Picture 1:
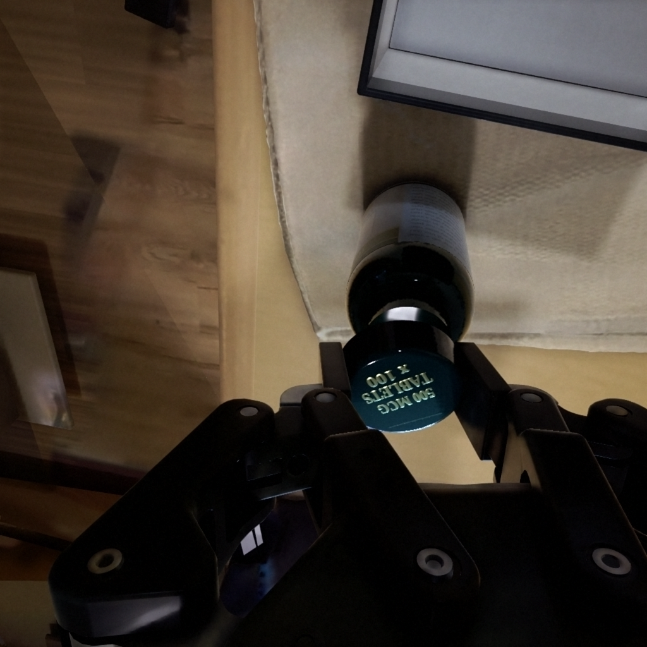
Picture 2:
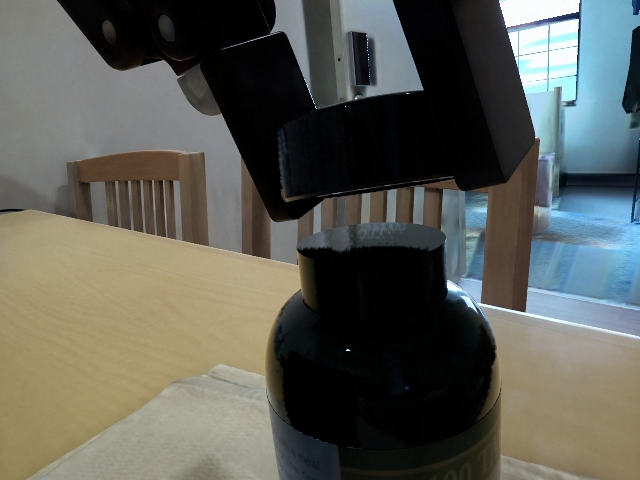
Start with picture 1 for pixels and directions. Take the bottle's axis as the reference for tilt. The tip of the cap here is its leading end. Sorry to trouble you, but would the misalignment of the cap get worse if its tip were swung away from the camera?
No

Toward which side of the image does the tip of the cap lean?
Left

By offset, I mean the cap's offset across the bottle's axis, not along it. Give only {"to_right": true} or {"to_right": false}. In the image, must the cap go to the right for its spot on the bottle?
{"to_right": true}

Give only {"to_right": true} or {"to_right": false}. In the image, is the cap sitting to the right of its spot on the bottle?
{"to_right": false}

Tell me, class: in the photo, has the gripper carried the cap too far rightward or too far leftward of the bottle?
It has carried it too far leftward.

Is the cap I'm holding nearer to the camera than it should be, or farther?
It's farther than it should be.

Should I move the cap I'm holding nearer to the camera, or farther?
I should move it nearer.

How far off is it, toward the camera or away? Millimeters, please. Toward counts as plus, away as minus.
-1 mm
